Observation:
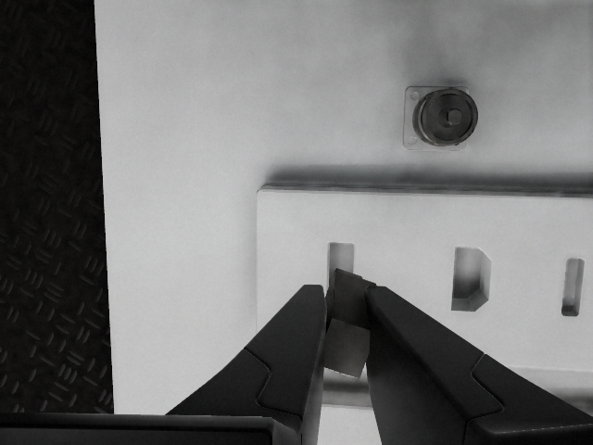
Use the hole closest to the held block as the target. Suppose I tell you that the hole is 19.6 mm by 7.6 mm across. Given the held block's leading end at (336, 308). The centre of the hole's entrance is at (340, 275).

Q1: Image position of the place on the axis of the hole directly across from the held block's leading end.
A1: (336, 307)
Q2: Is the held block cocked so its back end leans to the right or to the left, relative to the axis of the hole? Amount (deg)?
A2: Right, 6°
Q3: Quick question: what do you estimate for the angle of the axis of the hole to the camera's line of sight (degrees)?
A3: 16°
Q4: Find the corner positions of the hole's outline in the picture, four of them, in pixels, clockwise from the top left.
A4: (327, 242), (354, 243), (352, 308), (326, 307)
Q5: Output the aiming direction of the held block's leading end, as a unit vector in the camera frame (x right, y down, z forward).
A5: [0.00, -0.14, 0.99]
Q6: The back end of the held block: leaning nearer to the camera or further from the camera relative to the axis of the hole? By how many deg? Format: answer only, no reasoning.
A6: Nearer, 2°
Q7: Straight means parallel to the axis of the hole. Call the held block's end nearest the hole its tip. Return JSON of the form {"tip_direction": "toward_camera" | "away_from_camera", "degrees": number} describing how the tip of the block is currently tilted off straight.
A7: {"tip_direction": "away_from_camera", "degrees": 2}
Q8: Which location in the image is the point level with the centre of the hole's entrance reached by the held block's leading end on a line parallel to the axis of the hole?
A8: (340, 275)
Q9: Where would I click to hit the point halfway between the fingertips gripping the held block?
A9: (337, 309)
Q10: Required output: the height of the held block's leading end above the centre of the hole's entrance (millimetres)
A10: 28.5 mm
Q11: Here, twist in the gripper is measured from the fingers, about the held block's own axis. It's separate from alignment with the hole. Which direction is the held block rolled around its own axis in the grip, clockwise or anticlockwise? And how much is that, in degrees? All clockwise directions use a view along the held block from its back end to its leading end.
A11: Clockwise, 17°
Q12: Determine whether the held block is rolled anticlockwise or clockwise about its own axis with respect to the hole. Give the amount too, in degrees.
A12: Clockwise, 18°
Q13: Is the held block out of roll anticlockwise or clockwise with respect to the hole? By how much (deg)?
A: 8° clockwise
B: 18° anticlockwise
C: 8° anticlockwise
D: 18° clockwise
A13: D
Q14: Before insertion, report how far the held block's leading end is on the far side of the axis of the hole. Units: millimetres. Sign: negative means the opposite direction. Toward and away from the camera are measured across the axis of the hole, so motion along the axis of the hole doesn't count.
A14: 0.1
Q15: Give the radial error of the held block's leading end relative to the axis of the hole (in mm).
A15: 0.2 mm
